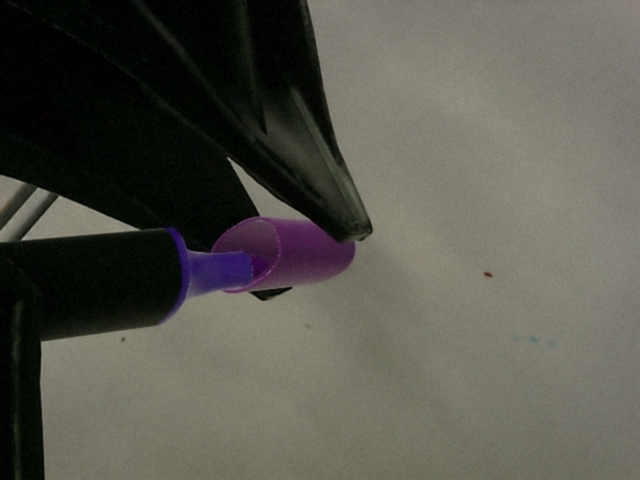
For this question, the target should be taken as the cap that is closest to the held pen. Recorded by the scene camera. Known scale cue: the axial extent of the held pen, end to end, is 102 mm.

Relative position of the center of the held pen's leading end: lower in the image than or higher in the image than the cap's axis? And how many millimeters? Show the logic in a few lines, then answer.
Leading end at (268, 266), cap at (242, 256)
Gap along the axis ≈ 3.0 mm
Pushed straight in, it lands at (278, 265)
Its miss has a component of 11.2 px toward the bottom of the picture
Scale that way ≈ 4.15 px/mm
Offset = 11.2 / 4.15 = 2.7 mm
So: 2.7 mm lower
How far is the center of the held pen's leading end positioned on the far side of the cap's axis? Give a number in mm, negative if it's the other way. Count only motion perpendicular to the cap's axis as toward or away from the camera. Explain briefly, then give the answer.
Leading end at (268, 266), cap at (242, 256)
Gap along the axis ≈ 3.0 mm
Pushed straight in, it lands at (278, 265)
Its miss has a component of 34.8 px nearer to the camera
Scale that way ≈ 2.88 px/mm
Offset = 34.8 / 2.88 = 12.1 mm
So: -12.1
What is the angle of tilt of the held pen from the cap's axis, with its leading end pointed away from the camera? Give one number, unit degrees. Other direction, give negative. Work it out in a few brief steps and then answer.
If it were straight, the held pen would be seen about 45° from end-on
It's seen about 57° from end-on
Its back end leans 57 - 45 = 12° further from the camera, so its leading end points nearer to the camera
So: -12
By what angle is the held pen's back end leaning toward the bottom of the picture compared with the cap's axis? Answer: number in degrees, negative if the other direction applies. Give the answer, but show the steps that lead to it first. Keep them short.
Leading end at (268, 266)
30 mm back along its center line: (142, 281)
If it were straight, that would be at (156, 271)
The difference has a component of 9.1 px toward the bottom of the picture
At about 5.13 px/mm, that's 9.1 / 5.13 = 1.8 mm
Its back end leans asin(1.8 / 30) = 3° that way, so its leading end points toward the top of the picture
So: 3
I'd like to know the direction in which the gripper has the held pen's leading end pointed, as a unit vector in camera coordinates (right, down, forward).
[0.78, -0.07, 0.62]
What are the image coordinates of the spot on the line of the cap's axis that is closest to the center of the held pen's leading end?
(233, 256)
